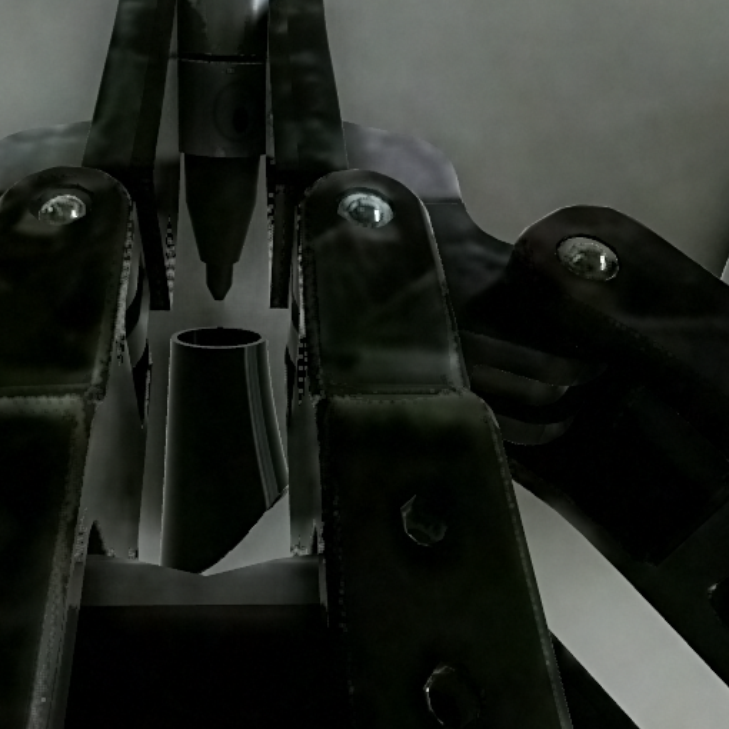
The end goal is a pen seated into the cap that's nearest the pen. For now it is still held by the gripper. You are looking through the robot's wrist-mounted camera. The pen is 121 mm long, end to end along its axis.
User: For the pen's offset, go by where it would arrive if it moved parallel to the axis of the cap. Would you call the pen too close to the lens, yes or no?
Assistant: Yes
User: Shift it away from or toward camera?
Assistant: Away
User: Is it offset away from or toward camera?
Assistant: Toward
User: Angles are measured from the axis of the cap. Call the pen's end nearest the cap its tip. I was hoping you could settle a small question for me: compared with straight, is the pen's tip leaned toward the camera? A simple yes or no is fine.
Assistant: No
